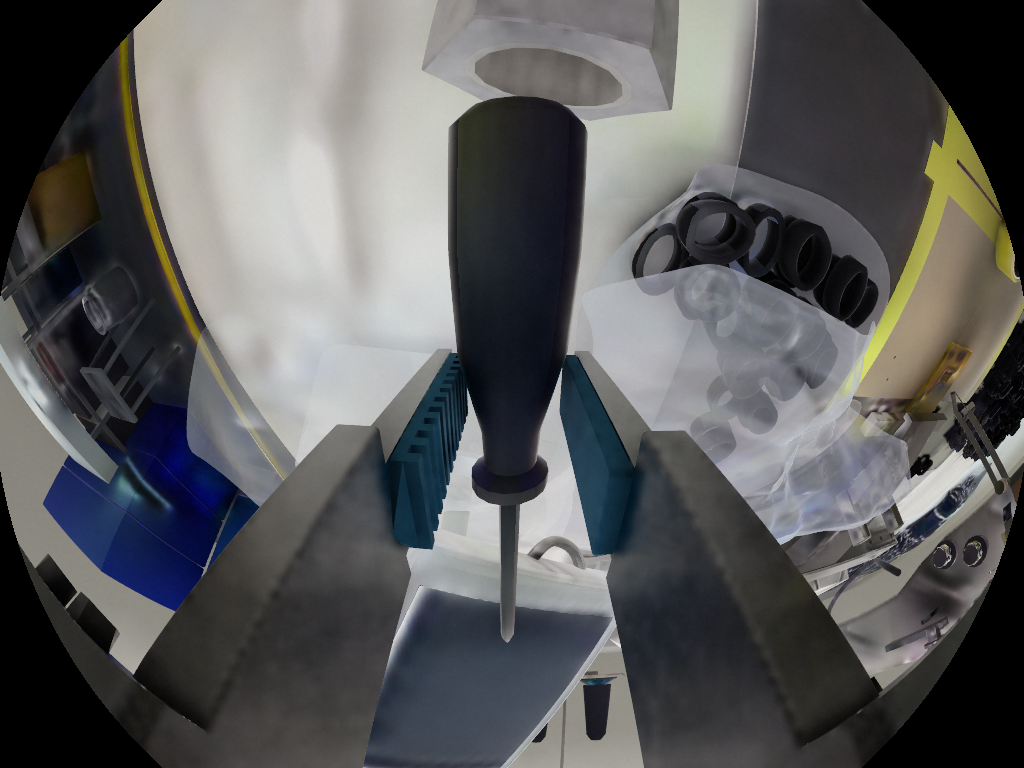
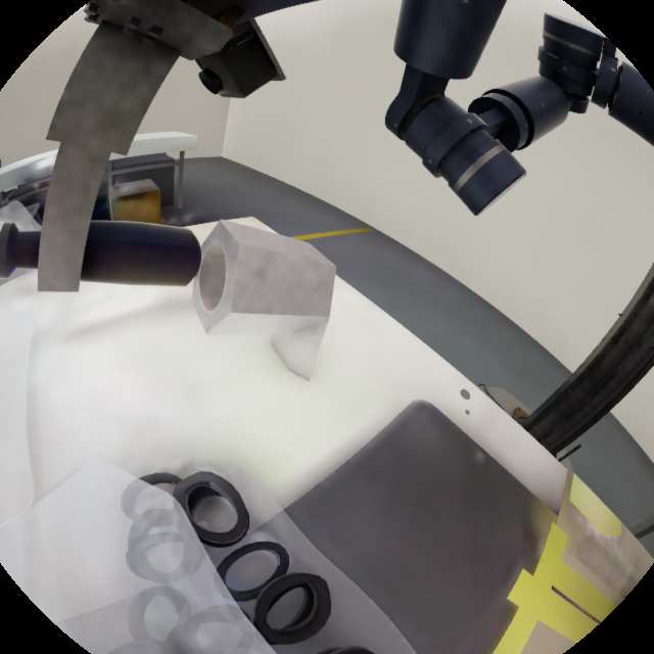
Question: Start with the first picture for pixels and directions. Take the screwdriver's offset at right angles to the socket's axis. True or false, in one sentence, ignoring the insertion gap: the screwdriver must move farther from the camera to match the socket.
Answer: True, it must move farther from the camera.
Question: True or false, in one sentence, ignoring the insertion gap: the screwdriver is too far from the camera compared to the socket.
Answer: False, it is not too far from the camera.
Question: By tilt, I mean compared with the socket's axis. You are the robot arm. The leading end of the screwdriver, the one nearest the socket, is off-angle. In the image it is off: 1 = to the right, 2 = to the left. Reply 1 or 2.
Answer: 2
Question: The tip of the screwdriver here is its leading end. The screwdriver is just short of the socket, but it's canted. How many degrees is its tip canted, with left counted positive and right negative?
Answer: +7°
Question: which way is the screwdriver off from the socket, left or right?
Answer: left
